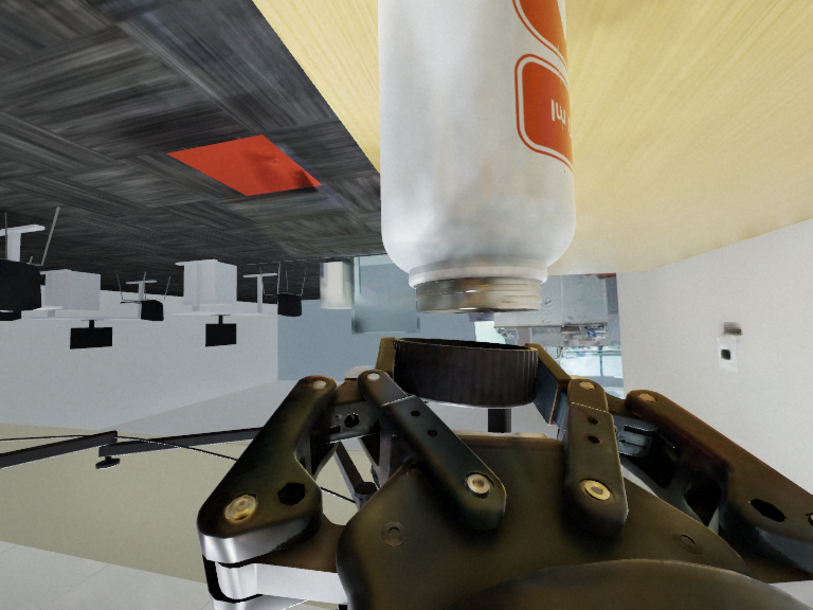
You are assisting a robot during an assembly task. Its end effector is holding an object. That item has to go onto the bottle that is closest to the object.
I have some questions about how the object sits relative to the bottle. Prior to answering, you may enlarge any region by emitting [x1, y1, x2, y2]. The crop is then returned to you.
[320, 210, 590, 480]
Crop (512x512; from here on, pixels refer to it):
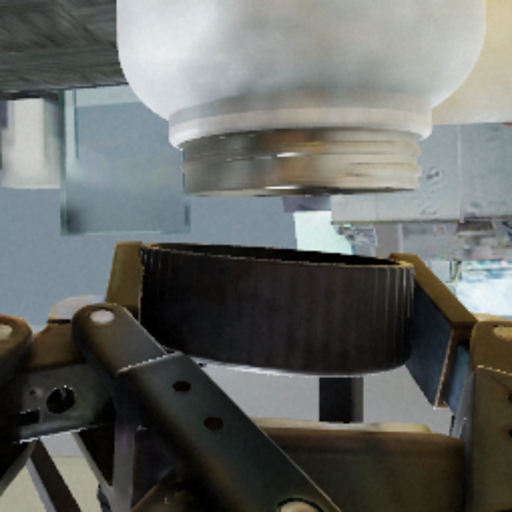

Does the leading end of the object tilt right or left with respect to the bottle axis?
right

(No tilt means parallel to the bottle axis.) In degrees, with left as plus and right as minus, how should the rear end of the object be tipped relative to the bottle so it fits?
-4°

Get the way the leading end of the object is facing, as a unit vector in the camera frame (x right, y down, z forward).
[0.07, -1.00, 0.05]

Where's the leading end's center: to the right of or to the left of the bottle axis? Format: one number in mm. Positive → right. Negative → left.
-6.8

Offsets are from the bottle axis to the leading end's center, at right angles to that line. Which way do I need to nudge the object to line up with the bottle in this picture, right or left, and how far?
Right, 6.8 mm

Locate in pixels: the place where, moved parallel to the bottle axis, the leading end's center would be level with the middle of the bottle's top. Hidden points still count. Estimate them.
[270, 193]

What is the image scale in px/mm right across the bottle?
4.0

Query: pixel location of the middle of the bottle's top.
[297, 192]

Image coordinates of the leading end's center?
[271, 252]
